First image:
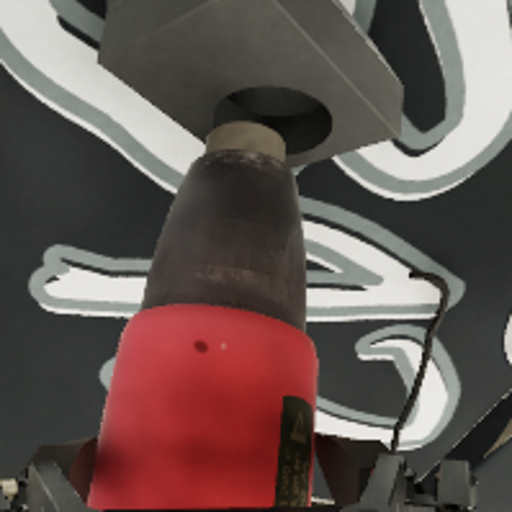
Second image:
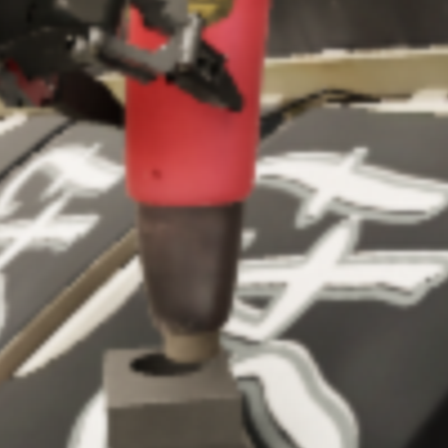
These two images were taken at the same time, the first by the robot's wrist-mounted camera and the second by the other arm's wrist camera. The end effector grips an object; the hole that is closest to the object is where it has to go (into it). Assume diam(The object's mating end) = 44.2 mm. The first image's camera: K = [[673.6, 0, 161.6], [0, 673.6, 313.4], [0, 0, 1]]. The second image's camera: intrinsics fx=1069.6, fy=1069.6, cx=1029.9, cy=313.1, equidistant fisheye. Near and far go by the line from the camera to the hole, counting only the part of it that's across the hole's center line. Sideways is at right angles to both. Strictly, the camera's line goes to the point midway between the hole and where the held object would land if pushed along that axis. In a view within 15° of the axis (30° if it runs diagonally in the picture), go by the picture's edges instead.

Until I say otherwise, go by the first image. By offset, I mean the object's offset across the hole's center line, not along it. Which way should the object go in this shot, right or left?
It should go right.
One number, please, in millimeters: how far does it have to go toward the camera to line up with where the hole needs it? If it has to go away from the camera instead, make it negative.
+10 mm
